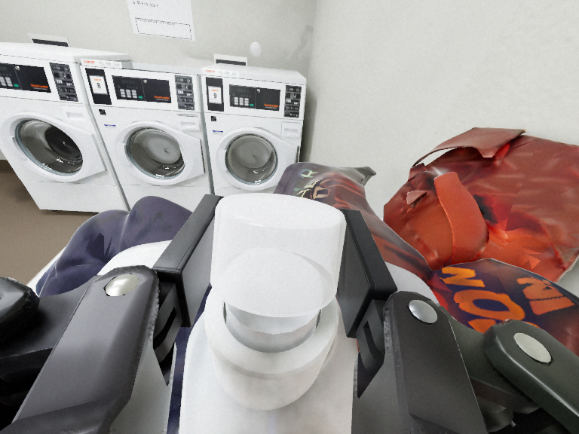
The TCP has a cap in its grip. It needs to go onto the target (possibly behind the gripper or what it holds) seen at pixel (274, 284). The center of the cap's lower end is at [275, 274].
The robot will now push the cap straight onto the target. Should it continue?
No. Swing the cap's tail end 21° toward the camera, pivoting on its bottom. Move the cap 3 mm away from the camera. Then guide it straight on.

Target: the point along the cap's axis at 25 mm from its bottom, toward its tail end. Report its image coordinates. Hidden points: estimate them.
[282, 209]

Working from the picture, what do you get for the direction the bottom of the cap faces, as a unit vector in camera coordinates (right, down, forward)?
[-0.12, 0.96, 0.26]

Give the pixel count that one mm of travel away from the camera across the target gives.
2.0

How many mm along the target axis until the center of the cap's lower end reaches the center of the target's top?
10 mm

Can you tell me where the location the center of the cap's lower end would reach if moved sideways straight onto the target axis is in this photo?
[276, 267]

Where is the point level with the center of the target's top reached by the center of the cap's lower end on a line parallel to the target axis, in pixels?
[273, 291]

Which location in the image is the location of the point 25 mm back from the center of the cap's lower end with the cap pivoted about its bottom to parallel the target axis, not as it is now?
[280, 221]
